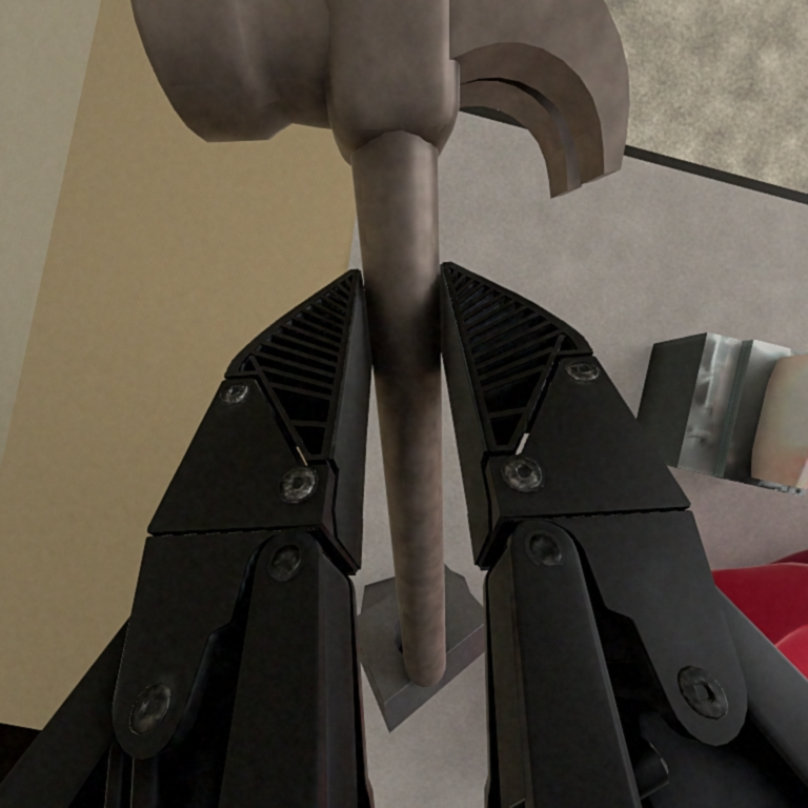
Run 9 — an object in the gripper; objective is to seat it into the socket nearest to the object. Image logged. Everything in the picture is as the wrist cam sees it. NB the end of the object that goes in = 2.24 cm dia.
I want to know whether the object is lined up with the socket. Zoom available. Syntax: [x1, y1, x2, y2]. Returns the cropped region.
[340, 520, 580, 760]
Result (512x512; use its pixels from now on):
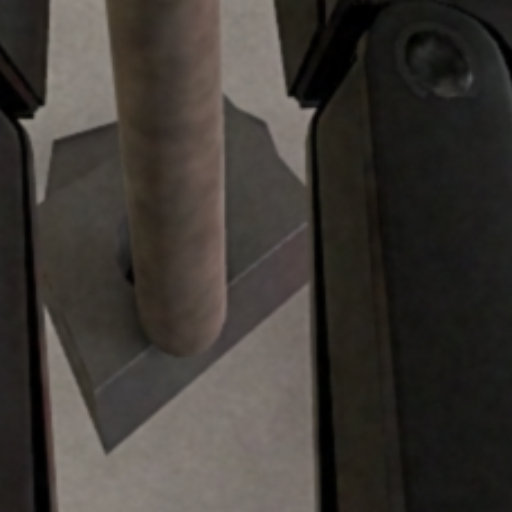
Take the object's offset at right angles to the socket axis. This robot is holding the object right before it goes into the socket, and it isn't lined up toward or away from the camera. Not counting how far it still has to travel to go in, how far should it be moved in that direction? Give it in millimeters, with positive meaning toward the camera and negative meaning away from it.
-15 mm
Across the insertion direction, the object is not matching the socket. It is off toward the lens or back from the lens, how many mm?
Toward the lens, 15 mm.
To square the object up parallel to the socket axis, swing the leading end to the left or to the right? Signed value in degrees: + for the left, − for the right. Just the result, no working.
-1
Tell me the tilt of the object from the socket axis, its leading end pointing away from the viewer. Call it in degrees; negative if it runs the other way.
1
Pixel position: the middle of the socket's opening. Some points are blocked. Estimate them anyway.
(158, 242)
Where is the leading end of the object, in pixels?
(181, 302)
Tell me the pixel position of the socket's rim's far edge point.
(154, 197)
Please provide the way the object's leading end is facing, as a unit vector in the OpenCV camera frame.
[0.06, 0.92, 0.39]
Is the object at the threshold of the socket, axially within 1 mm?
yes
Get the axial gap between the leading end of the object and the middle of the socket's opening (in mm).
1
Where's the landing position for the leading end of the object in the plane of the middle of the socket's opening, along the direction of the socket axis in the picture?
(181, 304)
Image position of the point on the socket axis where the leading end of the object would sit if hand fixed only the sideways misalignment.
(158, 241)
